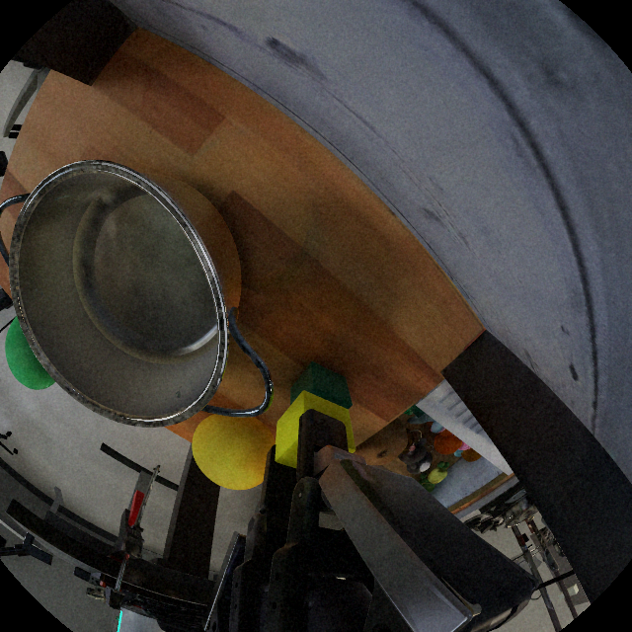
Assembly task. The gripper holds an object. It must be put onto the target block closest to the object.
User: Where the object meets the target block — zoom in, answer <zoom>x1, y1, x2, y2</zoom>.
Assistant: <zoom>270, 300, 440, 470</zoom>
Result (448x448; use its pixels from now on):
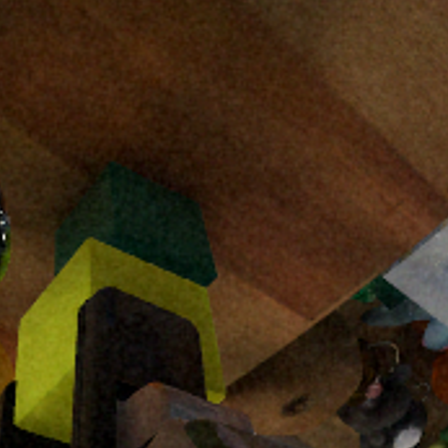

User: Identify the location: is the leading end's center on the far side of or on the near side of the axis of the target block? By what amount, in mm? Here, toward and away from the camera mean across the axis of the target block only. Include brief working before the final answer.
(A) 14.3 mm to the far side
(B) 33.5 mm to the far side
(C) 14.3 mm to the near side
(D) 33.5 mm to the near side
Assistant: Leading end at (112, 304), target block at (135, 294)
Gap along the axis ≈ 16.0 mm
Pushed straight on, it lands at (108, 254)
Its miss has a component of 43.1 px to the near side
Scale that way ≈ 3.02 px/mm
Offset = 43.1 / 3.02 = 14.3 mm
Final answer: C

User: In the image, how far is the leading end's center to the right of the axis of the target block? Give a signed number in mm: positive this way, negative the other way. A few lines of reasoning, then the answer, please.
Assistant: Leading end at (112, 304), target block at (135, 294)
Gap along the axis ≈ 16.0 mm
Pushed straight on, it lands at (108, 254)
Its miss has a component of 23.7 px left
Scale that way ≈ 4.28 px/mm
Offset = 23.7 / 4.28 = 5.5 mm
Final answer: -5.5

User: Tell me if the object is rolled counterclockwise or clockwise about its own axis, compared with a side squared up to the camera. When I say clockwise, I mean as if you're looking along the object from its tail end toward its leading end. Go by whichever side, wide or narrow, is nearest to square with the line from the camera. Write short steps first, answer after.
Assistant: Across its leading end, its midline runs from (51, 279) to (168, 327)
Square to the camera, that would run from (42, 306) to (181, 300)
So it's rolled about 34° clockwise
Final answer: Clockwise

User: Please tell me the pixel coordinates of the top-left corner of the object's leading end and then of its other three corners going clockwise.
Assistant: (88, 233), (208, 286), (131, 363), (18, 319)

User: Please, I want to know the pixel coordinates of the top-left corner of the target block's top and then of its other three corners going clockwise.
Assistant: (118, 232), (221, 276), (151, 347), (52, 310)

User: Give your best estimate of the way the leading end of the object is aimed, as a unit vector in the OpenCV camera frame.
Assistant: [-0.04, -0.43, 0.90]
